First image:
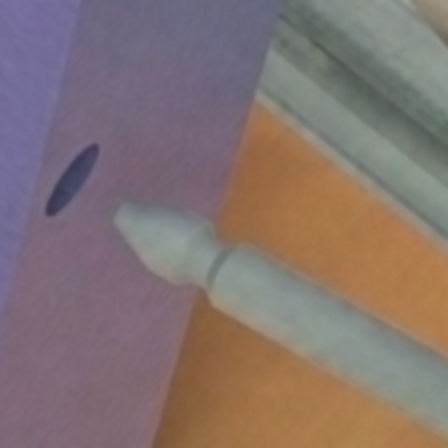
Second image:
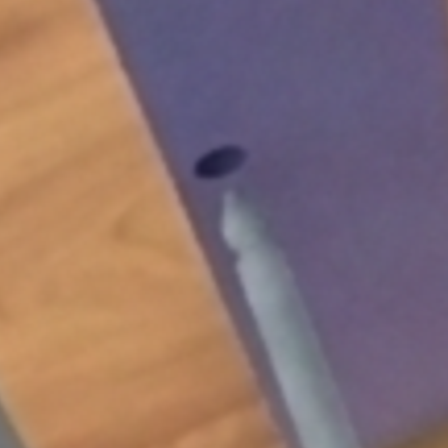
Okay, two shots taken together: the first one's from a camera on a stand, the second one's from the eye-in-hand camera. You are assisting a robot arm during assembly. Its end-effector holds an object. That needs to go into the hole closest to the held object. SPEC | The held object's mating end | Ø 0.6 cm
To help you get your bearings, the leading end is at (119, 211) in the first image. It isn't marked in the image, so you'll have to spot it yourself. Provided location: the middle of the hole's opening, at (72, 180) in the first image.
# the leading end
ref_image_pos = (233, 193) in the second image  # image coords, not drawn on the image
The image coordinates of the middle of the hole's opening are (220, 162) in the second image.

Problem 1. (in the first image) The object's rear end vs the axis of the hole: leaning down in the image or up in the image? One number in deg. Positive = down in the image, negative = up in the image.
-5

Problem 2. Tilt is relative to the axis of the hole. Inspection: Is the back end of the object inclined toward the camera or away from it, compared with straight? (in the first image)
The back end is inclined 8° toward the camera.

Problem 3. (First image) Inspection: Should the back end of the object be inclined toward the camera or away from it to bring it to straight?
The back end should be inclined 8° away from the camera.
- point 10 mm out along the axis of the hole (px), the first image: (166, 246)
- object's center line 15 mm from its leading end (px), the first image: (264, 293)
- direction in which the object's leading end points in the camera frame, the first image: [-0.79, -0.43, 0.44]
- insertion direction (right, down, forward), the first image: [-0.78, -0.54, 0.32]
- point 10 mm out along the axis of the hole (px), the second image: (244, 225)
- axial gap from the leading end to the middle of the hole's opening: 4.9 mm
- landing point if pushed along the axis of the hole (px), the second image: (222, 162)
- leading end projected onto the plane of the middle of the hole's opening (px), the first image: (73, 179)

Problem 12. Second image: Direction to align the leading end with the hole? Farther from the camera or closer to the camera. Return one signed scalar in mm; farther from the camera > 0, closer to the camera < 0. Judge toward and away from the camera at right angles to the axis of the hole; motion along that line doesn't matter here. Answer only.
-0.1
